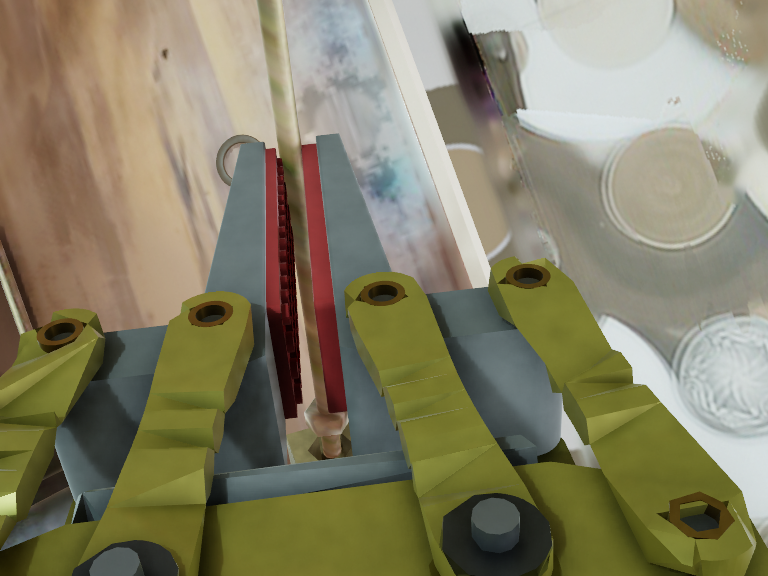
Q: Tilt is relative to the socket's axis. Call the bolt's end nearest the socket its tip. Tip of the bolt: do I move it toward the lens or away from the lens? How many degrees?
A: Toward the lens, 6°
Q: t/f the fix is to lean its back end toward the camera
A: false
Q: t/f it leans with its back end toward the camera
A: true
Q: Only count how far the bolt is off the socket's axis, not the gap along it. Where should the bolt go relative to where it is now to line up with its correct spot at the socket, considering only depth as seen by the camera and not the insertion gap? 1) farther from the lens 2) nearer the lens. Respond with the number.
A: 1
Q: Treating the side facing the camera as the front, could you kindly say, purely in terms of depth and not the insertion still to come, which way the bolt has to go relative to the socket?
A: Toward the back
